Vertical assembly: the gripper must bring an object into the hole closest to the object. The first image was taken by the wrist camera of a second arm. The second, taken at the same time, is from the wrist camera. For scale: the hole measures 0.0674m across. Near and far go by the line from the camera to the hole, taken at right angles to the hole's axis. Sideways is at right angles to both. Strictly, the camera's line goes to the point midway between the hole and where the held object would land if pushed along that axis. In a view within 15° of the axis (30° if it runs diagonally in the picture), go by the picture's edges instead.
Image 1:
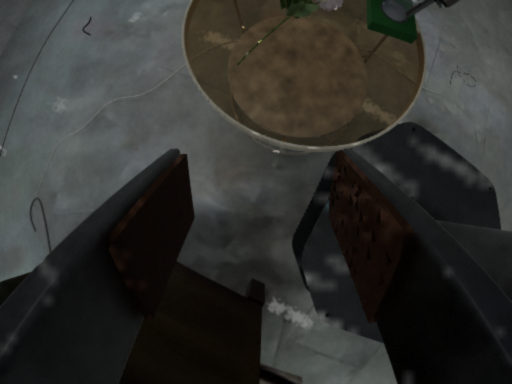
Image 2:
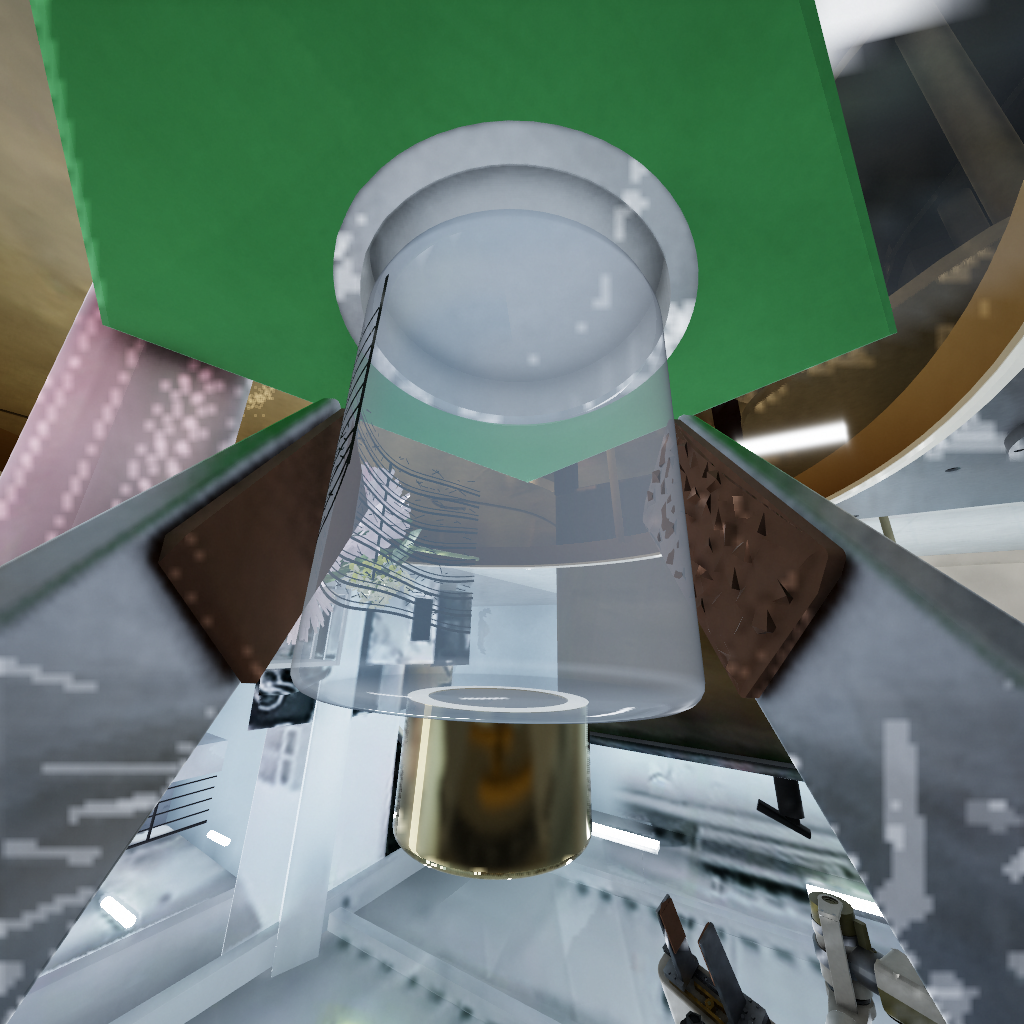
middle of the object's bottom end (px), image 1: (393, 10)
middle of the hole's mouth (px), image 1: (394, 10)
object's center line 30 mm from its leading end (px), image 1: (398, 3)
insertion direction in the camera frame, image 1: [0.03, 0.01, 1.00]
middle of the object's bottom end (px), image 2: (513, 350)
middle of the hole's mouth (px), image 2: (514, 335)
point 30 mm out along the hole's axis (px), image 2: (510, 451)
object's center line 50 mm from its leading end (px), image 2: (504, 553)
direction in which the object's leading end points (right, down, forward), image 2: [0.04, -0.94, 0.33]
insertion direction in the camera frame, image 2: [0.03, -0.95, 0.31]
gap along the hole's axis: 1 mm
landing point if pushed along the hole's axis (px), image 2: (514, 347)
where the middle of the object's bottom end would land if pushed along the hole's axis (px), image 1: (393, 11)
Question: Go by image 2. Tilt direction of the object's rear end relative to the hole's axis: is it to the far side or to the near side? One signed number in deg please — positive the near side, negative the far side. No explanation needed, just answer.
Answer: 1
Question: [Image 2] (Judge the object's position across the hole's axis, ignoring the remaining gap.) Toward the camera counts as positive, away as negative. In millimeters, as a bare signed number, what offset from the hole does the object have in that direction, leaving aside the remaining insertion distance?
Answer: -4
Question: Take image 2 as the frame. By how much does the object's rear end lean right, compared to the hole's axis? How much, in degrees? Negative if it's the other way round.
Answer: -1
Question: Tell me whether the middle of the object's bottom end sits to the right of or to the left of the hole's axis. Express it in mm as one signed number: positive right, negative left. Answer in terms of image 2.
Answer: 0
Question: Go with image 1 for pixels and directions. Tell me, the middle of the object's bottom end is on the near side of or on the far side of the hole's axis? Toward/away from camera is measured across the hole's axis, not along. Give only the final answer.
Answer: near side
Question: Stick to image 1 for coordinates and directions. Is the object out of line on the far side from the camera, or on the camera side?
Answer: On the camera side, 3 mm.
